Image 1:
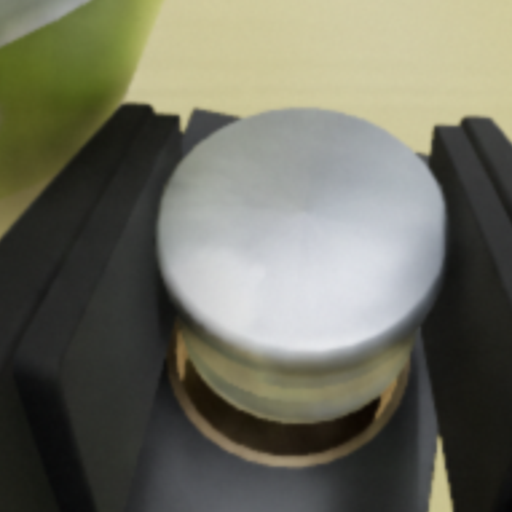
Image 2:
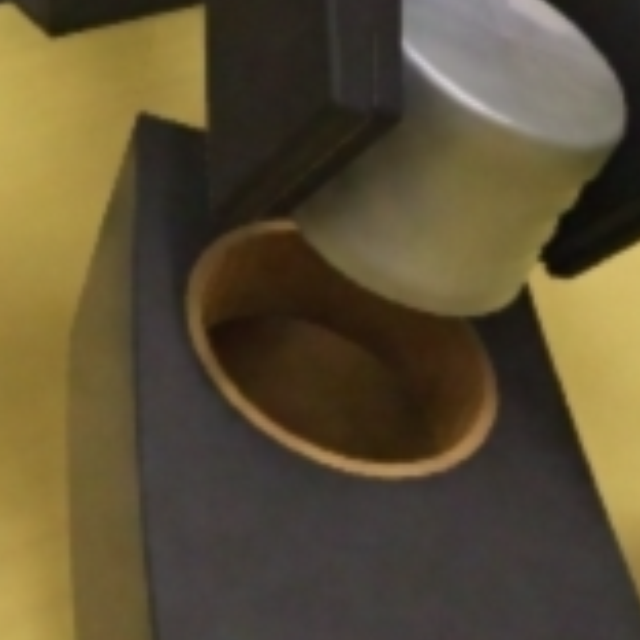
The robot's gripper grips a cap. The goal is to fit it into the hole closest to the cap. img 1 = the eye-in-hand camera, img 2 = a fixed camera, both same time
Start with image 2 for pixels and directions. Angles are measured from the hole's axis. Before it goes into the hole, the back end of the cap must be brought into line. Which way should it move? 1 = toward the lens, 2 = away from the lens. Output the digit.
1
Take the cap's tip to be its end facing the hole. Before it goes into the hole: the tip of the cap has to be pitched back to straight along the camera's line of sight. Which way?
Away from the lens
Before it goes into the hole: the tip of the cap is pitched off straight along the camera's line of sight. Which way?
Toward the lens
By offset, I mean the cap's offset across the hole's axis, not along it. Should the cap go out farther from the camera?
No
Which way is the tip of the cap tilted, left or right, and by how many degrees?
Left, 3 degrees
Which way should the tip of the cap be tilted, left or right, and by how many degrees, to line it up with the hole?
Right, 3 degrees
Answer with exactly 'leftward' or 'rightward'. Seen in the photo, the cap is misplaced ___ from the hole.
leftward
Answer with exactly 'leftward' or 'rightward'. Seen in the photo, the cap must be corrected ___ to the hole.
rightward
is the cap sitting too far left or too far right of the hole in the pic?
too far left
